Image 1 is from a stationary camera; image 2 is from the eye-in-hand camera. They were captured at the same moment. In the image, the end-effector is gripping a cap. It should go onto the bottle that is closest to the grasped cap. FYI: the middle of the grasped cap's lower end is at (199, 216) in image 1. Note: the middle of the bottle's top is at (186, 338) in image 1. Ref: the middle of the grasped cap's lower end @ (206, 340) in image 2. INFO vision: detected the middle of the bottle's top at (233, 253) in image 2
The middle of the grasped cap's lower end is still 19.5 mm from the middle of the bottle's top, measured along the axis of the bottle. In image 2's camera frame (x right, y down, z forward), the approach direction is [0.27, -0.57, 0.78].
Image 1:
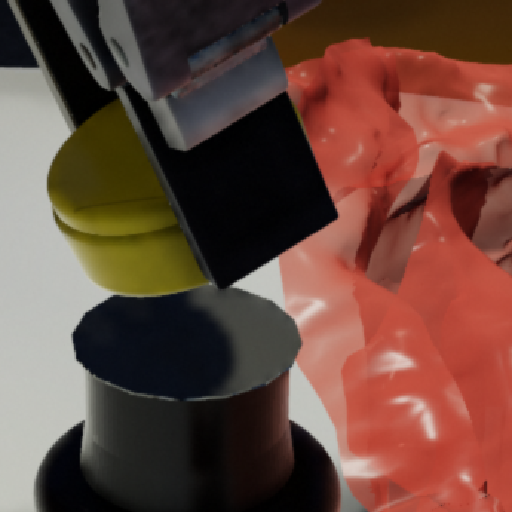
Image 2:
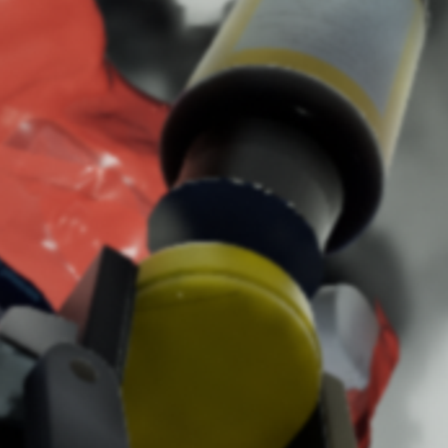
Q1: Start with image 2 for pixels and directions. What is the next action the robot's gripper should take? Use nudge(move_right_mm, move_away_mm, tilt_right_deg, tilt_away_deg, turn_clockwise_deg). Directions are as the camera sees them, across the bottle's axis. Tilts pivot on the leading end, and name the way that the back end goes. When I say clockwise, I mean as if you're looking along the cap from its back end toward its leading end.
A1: nudge(-1.6, -3.9, -11, 19, 0)
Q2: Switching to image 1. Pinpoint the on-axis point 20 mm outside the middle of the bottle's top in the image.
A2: (186, 225)
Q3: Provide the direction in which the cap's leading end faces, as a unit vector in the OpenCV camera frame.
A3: [0.35, 0.76, 0.55]
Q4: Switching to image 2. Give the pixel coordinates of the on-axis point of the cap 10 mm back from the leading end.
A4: (204, 370)
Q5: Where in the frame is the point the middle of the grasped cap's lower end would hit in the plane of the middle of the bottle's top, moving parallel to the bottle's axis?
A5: (235, 270)
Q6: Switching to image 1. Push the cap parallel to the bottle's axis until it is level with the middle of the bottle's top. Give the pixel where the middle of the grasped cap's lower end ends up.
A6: (199, 326)
